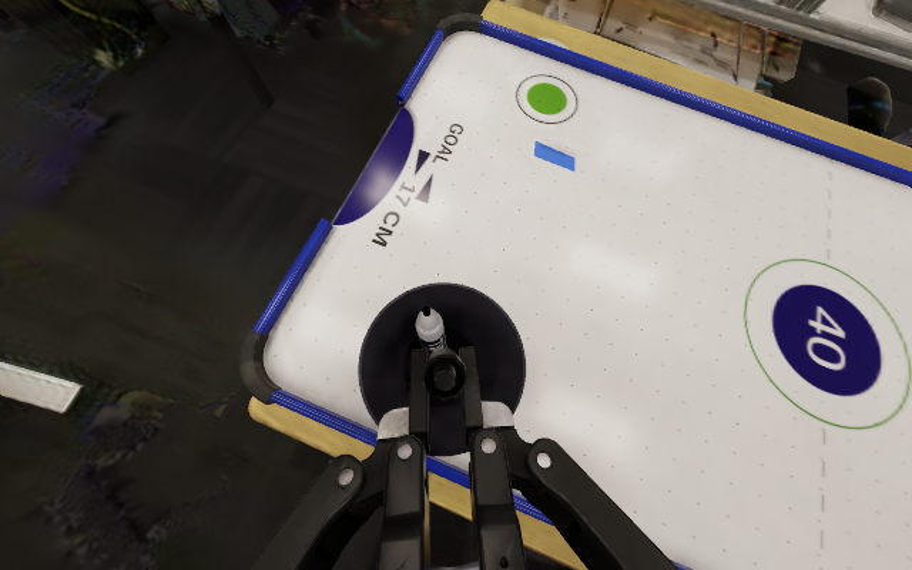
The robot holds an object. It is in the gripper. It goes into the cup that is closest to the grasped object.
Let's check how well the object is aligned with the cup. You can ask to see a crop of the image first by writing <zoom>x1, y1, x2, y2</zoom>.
<zoom>280, 210, 640, 570</zoom>
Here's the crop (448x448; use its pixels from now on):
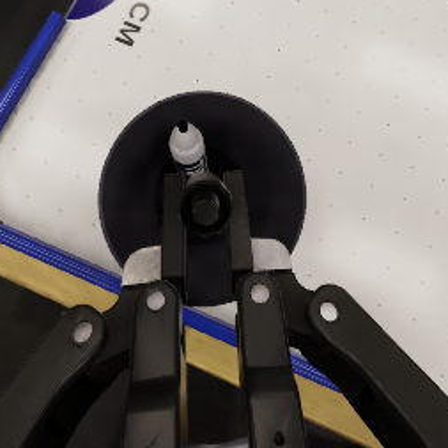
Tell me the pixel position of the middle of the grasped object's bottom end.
x=204, y=191
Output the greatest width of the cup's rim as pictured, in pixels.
208 px
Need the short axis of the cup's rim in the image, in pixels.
199 px
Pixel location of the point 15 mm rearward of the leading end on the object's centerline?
x=205, y=201
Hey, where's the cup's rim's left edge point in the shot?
x=102, y=190
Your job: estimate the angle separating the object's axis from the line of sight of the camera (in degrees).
13 degrees
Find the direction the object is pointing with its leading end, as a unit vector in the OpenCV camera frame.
[-0.06, 0.03, 1.00]
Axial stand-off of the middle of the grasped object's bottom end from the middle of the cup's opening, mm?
Hard to tell when looking along the axis: roughly 6 to 23 mm. A look from the side would help.
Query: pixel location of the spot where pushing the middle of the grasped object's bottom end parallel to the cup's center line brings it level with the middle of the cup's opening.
x=203, y=192
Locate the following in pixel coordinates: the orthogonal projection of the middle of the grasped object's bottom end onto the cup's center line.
x=204, y=189
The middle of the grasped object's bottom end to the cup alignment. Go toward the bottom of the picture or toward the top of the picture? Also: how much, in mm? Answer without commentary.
Up, 0.8 mm
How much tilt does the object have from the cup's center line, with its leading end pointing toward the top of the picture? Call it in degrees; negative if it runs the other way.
15
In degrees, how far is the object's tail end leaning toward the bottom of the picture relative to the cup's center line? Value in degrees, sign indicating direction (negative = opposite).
15
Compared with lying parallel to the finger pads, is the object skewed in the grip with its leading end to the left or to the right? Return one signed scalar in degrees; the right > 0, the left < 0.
-1
